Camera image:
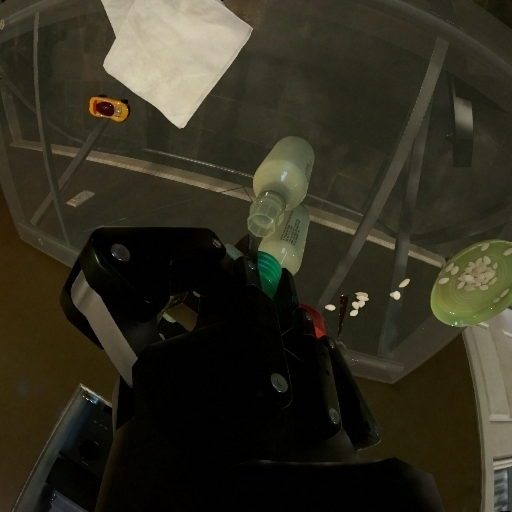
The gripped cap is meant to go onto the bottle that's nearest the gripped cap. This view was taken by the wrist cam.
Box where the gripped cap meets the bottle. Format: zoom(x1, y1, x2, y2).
zoom(210, 190, 310, 290)
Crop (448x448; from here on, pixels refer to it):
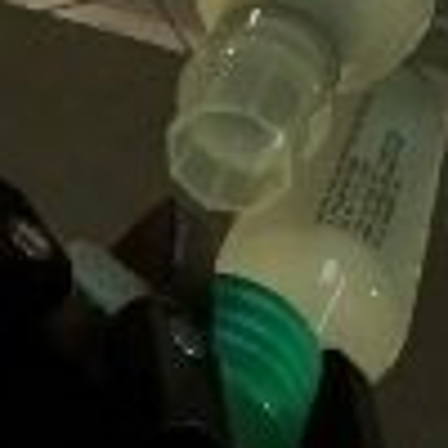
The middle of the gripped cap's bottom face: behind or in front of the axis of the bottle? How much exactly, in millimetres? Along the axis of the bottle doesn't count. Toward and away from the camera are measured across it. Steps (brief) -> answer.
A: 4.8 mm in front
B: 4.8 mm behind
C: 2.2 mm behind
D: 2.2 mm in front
Leading end at (226, 345), bottle at (229, 159)
Gap along the axis ≈ 31.7 mm
Pushed straight on, it lands at (278, 208)
Its miss has a component of 26.1 px away from the viewer
Scale that way ≈ 5.4 px/mm
Offset = 26.1 / 5.4 = 4.8 mm
=> B
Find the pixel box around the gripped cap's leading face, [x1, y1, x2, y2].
[132, 266, 322, 416]
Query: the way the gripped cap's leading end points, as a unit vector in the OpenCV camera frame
[0.26, -0.62, 0.74]
